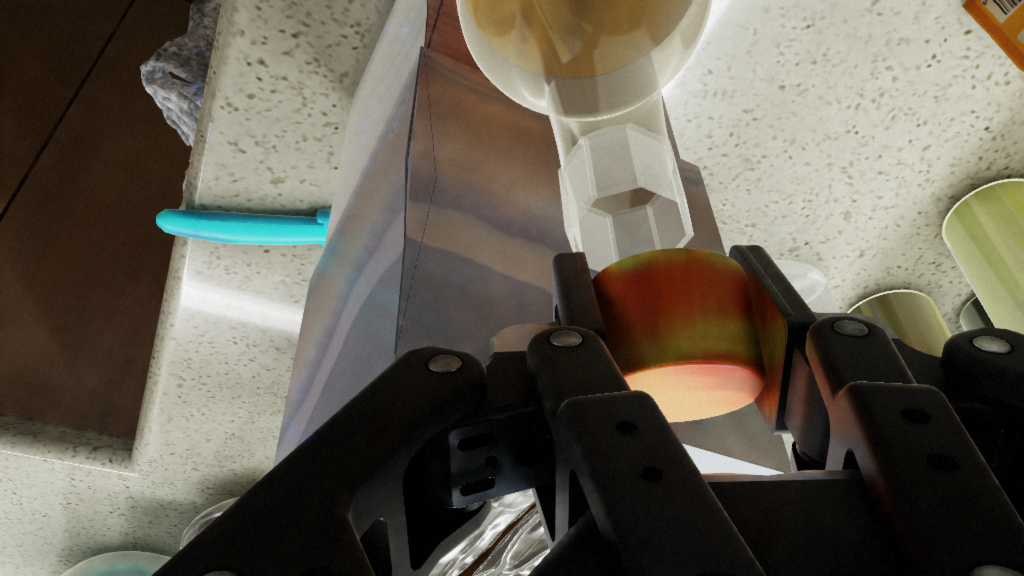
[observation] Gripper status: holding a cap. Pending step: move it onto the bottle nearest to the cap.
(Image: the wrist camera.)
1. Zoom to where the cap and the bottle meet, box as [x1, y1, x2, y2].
[520, 120, 910, 510]
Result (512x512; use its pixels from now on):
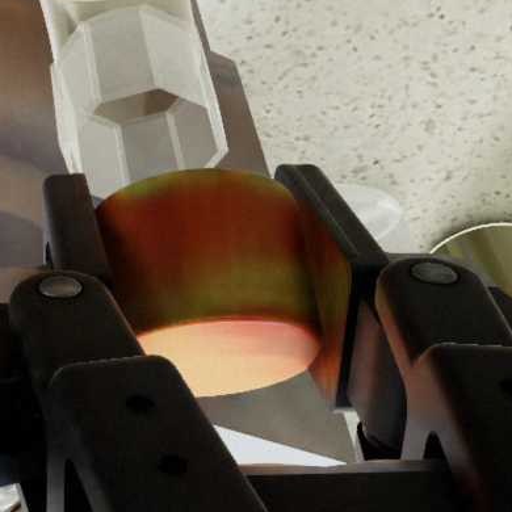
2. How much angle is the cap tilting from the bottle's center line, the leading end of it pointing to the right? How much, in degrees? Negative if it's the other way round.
+4
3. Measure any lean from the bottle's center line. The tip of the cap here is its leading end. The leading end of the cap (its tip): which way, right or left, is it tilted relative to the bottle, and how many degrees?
Right, 4°
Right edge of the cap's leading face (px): (296, 203)
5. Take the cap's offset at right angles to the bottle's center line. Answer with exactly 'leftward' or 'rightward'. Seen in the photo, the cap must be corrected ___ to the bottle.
leftward
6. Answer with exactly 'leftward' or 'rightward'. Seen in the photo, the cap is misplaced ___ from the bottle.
rightward
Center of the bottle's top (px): (144, 147)
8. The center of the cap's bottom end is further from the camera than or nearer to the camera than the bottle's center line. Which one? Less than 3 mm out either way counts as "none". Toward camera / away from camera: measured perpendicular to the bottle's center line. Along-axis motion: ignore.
Further
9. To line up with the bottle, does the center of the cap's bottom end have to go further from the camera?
No
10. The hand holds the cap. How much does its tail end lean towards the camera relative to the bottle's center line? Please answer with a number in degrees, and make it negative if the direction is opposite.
-16
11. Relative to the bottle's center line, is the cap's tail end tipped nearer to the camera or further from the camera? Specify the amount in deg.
Further, 16°
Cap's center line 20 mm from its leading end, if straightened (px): (213, 323)
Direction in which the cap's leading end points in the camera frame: [-0.03, -0.89, 0.46]
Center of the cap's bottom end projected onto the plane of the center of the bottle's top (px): (180, 173)
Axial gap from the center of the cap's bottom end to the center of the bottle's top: 9.5 mm
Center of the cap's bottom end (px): (190, 217)
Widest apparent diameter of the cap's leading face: 211 px
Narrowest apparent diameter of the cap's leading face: 95 px
